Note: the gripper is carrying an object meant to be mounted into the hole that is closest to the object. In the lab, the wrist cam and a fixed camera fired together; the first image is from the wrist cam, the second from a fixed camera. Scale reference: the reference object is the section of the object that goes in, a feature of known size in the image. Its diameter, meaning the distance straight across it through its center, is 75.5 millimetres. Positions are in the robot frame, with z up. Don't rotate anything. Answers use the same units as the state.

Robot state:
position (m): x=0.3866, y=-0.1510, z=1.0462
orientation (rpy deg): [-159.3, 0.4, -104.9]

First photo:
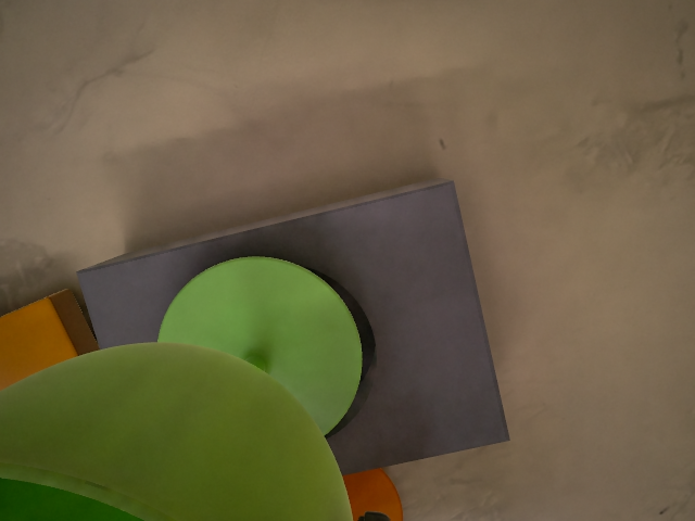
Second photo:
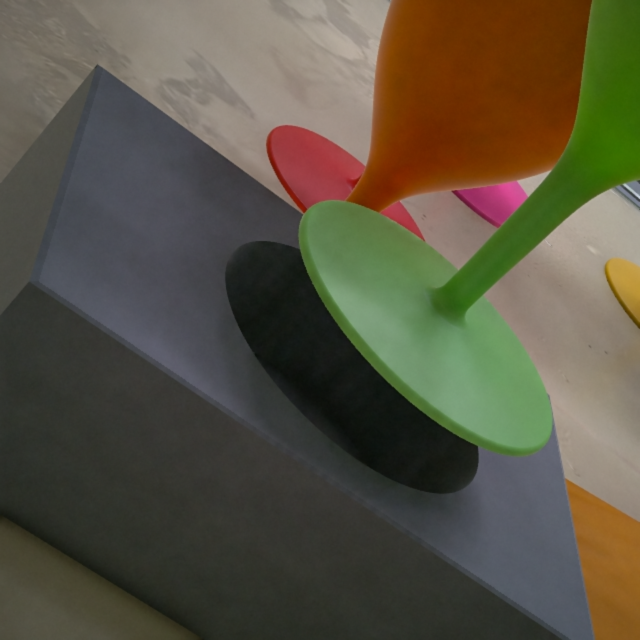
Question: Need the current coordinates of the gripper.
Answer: x=0.3866, y=-0.1510, z=1.0462

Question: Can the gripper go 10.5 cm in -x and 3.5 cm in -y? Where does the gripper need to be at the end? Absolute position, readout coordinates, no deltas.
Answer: x=0.2816, y=-0.1860, z=1.0462
